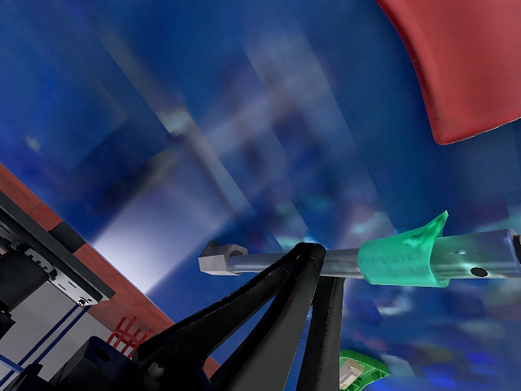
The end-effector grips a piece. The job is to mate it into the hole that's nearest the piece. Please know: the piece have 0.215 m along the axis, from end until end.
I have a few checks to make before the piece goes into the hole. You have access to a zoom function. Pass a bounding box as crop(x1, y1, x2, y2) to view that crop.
crop(190, 230, 290, 330)
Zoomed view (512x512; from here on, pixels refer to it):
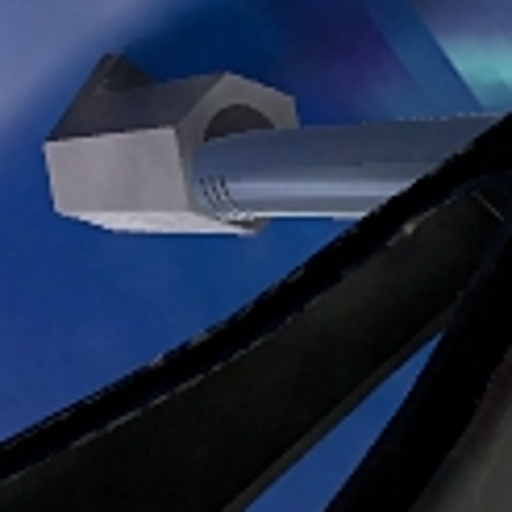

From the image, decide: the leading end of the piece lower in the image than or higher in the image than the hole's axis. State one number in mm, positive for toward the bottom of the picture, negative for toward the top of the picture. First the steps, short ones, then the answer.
Leading end at [220, 178], hole at [243, 151]
Gap along the axis ≈ 1.6 mm
Pushed straight in, it lands at [214, 179]
Its miss has a component of 25.6 px toward the bottom of the picture
Scale that way ≈ 8.2 px/mm
Offset = 25.6 / 8.2 = 3.1 mm
=> 3.1

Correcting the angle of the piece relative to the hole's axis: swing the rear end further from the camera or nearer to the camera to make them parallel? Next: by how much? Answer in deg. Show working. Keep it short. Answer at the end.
If it were straight, the piece would be seen about 28° from end-on
It's seen about 28° from end-on
Its rear end leans 28 - 28 = 0°
=> 0°

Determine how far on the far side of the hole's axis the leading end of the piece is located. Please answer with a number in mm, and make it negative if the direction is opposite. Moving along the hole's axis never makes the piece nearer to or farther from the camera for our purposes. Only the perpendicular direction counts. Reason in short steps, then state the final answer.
Leading end at [220, 178], hole at [243, 151]
Gap along the axis ≈ 1.6 mm
Pushed straight in, it lands at [214, 179]
Its miss has a component of 30.0 px nearer to the camera
Scale that way ≈ 7.05 px/mm
Offset = 30.0 / 7.05 = 4.3 mm
=> -4.3

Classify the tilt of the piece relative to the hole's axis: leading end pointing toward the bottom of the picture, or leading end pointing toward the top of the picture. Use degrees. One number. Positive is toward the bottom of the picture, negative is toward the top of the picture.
0

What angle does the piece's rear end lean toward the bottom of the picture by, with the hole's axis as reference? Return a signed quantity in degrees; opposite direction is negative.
0

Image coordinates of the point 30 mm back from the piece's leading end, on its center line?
[353, 173]

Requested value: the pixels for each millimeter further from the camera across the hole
6.9

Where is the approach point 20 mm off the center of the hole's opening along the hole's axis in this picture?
[326, 145]

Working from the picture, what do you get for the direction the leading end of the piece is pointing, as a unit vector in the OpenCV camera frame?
[-0.56, 0.24, 0.80]
